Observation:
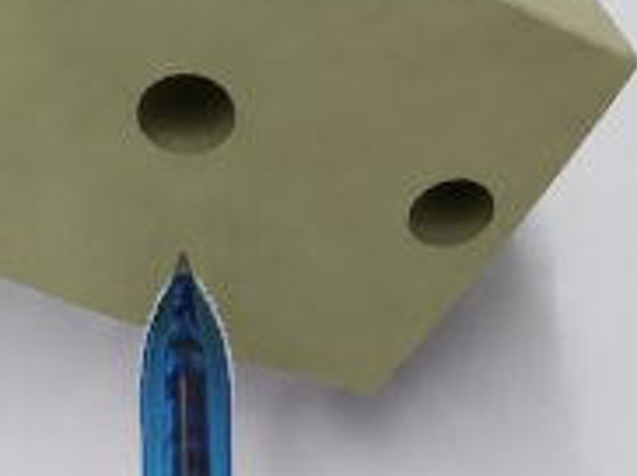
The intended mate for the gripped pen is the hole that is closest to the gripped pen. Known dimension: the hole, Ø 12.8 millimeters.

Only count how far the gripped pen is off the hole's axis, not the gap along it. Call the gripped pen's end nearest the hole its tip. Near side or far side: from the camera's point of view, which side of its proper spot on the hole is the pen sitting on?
Far side

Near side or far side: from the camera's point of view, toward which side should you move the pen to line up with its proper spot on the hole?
Near side

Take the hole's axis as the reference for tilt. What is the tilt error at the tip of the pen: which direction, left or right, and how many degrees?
Left, 3°
